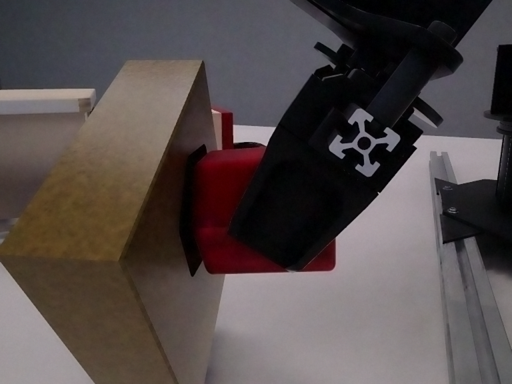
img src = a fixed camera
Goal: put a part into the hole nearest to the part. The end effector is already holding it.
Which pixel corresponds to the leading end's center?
[206, 211]
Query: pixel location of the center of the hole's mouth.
[199, 208]
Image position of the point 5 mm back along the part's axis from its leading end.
[221, 210]
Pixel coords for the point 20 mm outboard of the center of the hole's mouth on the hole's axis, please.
[256, 210]
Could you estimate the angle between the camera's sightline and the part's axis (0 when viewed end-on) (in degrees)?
76
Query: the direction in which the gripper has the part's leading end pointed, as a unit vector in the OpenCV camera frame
[-0.99, 0.05, 0.13]
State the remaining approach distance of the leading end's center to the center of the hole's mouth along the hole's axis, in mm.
2.9 mm
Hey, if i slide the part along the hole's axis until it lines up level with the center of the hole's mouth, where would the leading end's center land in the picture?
[198, 210]
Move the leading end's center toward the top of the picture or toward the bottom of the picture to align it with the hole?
up
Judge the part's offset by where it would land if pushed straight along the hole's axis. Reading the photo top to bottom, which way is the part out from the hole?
Toward the bottom
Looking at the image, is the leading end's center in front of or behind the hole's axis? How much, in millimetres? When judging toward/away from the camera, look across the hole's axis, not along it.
0.4 mm in front
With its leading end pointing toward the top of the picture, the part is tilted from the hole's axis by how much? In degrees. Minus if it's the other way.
-5
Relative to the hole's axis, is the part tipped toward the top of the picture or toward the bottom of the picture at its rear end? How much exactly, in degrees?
5° up
